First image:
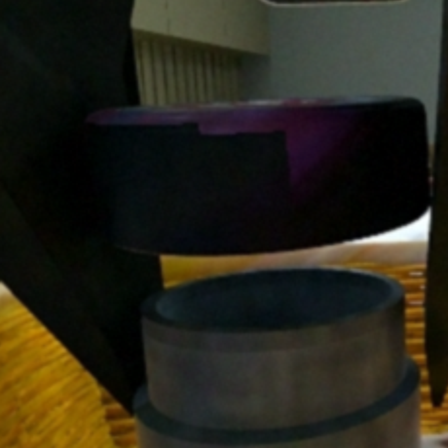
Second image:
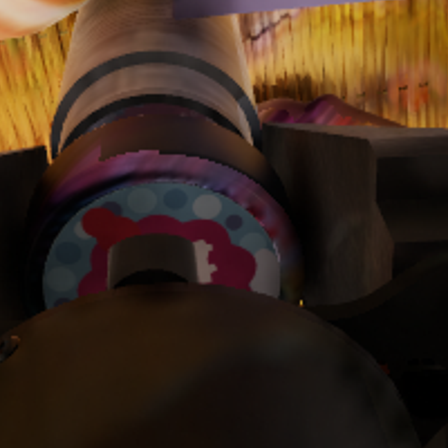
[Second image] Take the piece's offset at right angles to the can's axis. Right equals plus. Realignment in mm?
-0.7 mm
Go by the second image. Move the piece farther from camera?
No
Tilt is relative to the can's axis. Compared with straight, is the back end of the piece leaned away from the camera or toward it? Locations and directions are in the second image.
Toward the camera
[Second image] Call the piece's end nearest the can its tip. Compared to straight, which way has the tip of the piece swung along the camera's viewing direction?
Away from the camera
